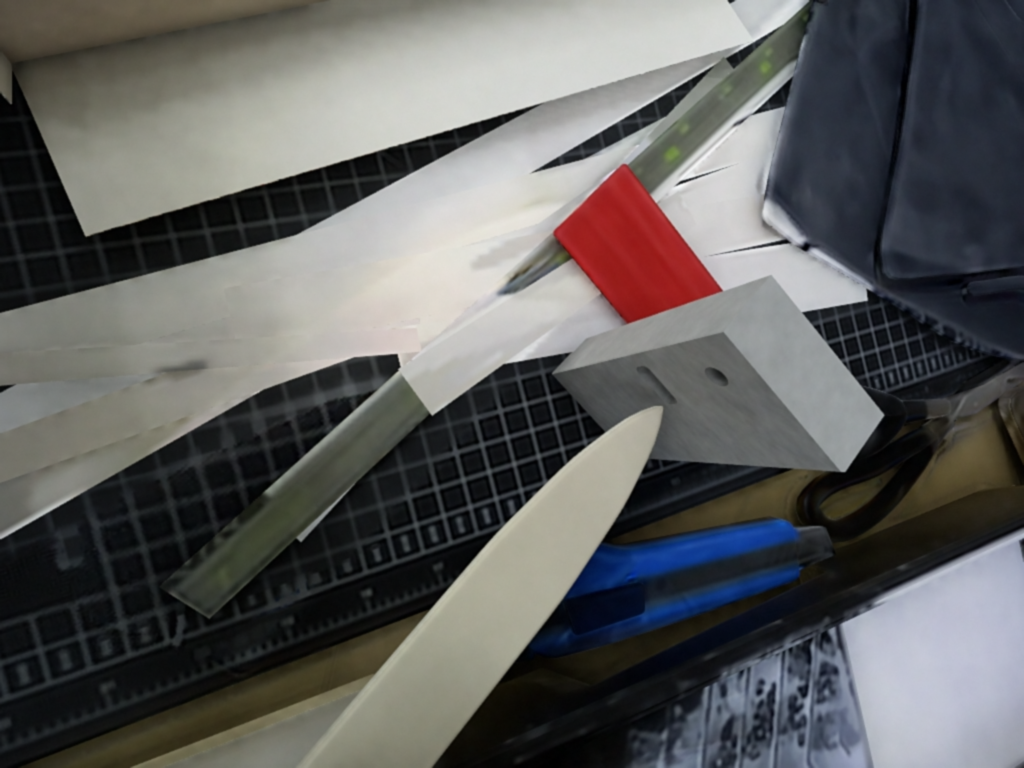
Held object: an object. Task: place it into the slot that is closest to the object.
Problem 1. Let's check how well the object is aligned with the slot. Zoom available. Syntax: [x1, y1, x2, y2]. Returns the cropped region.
[530, 320, 750, 540]
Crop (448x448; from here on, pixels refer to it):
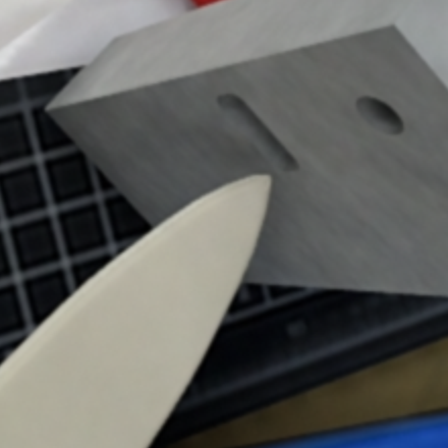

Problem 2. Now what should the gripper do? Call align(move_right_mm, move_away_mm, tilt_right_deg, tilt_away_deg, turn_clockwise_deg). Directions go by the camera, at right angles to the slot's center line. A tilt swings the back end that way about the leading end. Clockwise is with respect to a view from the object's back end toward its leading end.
align(-4.8, -3.5, -1, 1, 2)
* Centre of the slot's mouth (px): (257, 133)
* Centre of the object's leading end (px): (265, 176)
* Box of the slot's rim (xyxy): [216, 93, 299, 171]
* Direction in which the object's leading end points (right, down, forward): [0.65, -0.69, 0.31]
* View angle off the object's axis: 65°
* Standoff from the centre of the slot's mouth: 2.9 mm
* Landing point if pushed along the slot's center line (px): (277, 162)
